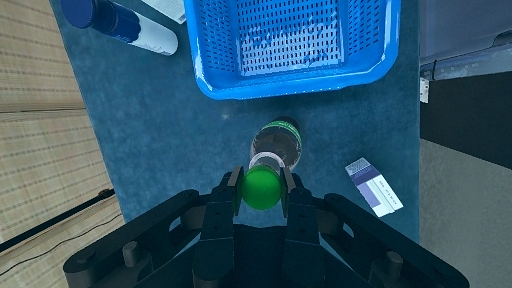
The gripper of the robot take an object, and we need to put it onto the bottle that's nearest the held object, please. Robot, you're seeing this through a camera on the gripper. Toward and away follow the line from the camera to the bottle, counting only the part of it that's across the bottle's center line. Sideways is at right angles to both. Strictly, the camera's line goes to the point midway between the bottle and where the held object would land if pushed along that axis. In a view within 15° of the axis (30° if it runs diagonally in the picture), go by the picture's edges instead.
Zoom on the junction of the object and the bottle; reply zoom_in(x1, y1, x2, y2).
zoom_in(220, 140, 320, 240)
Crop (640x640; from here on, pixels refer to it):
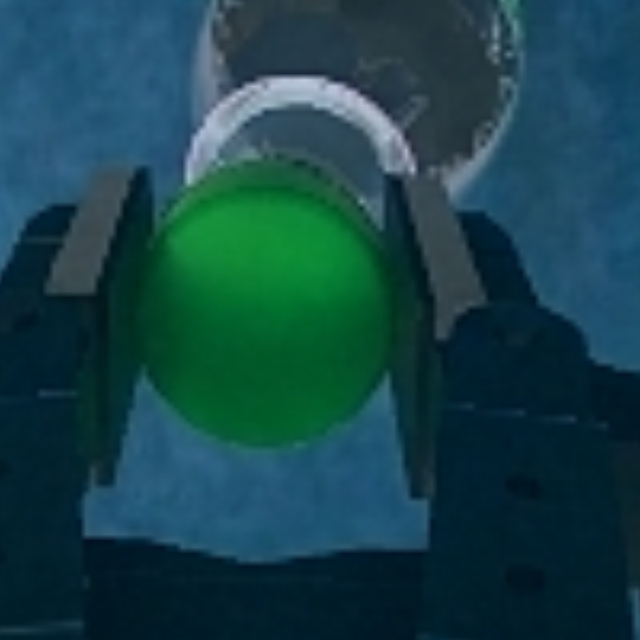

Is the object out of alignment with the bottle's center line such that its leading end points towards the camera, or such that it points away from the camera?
away

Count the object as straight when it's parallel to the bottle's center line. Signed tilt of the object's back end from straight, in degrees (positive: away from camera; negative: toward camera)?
-13°

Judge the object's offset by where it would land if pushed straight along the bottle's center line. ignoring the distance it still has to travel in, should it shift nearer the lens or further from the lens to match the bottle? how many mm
nearer the lens, 2.8 mm

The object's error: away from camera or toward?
Away from the camera.

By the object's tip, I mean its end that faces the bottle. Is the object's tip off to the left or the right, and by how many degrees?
The left, 5°

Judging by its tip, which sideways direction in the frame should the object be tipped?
Right

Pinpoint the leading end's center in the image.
[265, 281]

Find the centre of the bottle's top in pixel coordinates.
[278, 237]

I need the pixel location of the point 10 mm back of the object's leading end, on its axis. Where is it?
[264, 304]

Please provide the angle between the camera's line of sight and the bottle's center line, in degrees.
26

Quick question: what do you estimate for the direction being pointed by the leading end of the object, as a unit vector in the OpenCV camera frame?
[0.04, -0.06, 1.00]

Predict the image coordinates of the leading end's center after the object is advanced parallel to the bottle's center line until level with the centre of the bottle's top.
[276, 258]

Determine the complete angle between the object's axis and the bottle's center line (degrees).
14
